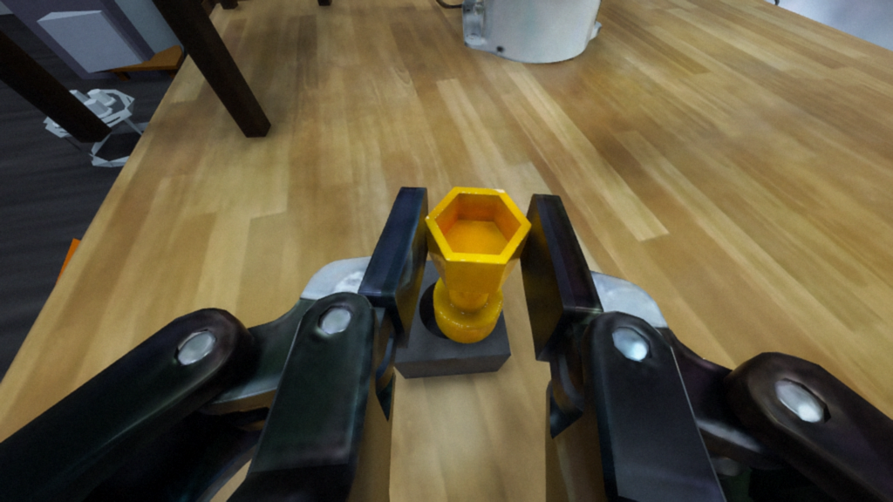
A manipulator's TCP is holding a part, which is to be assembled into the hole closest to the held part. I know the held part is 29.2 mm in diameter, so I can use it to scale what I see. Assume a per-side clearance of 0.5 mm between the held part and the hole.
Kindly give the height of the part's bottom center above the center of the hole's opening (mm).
0.3 mm
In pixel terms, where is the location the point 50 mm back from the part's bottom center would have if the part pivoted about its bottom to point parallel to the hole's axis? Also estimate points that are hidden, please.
[474, 256]
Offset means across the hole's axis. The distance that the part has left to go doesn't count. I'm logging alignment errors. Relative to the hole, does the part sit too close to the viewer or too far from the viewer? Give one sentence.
It sits too close to the viewer.
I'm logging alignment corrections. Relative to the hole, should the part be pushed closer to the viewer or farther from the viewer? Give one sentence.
It should be pushed farther from the viewer.
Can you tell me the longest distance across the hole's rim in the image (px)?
64 px
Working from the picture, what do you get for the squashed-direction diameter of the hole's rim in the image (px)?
60 px
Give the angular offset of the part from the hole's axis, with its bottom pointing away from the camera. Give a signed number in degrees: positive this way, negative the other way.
0
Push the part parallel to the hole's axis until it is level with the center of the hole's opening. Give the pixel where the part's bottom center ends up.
[465, 312]
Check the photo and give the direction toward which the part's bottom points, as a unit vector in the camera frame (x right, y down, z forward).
[0.01, 0.55, 0.84]
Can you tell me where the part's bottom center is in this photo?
[465, 312]
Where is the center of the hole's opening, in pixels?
[450, 307]
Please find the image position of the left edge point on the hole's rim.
[419, 304]
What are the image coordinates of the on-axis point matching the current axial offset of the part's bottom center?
[450, 306]
